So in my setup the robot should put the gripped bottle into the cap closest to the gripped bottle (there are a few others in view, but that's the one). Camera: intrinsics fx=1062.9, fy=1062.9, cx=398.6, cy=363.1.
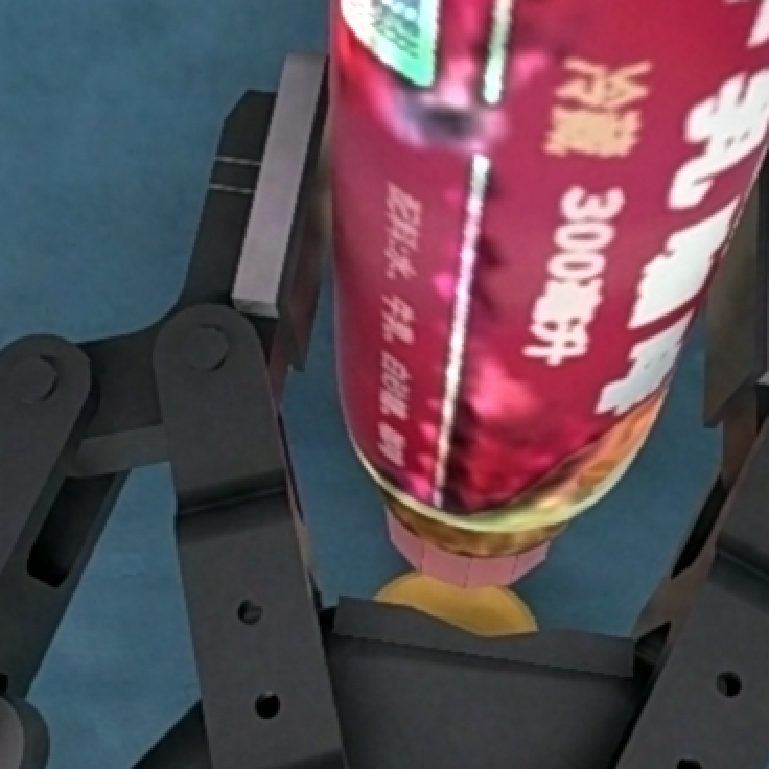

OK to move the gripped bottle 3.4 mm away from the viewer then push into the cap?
Not yet. Tilt the gripped bottle's back end 15 degrees away from the viewer, pivoting on its leading end. Then make that move, and slide it straight in.
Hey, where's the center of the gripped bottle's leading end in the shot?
(470, 513)
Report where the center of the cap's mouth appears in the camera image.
(451, 631)
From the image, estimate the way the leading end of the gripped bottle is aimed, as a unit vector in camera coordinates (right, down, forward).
[-0.05, 0.64, 0.77]
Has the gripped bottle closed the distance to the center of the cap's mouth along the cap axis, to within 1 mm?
no
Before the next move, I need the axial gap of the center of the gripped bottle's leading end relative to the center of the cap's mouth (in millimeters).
37.5 mm
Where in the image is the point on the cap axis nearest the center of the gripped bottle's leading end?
(470, 501)
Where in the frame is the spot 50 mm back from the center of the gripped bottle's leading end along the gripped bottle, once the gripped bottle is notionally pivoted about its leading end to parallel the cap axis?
(502, 287)
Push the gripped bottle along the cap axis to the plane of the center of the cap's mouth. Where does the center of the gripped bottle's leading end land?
(450, 644)
